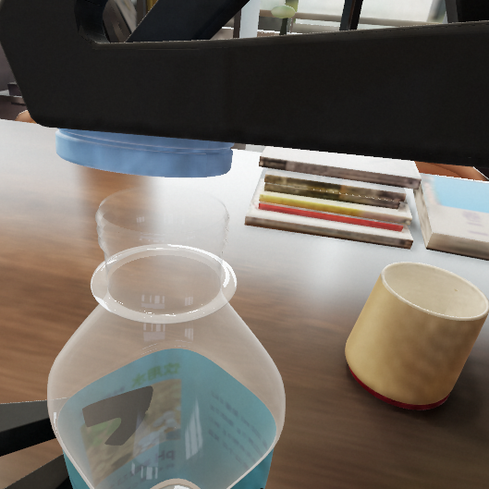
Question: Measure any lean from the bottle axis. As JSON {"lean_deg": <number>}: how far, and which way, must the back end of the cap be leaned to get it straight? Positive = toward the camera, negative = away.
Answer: {"lean_deg": 8}
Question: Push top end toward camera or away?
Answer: toward
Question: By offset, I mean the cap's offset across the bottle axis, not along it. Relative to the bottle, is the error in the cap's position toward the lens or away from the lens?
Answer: Toward the lens
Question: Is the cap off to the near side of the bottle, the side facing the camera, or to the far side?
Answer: near
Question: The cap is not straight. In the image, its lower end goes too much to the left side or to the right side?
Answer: left
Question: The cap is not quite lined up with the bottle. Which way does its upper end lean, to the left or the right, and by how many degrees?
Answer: To the right, 4°
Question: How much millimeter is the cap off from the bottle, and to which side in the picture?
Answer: 3.2 mm to the left
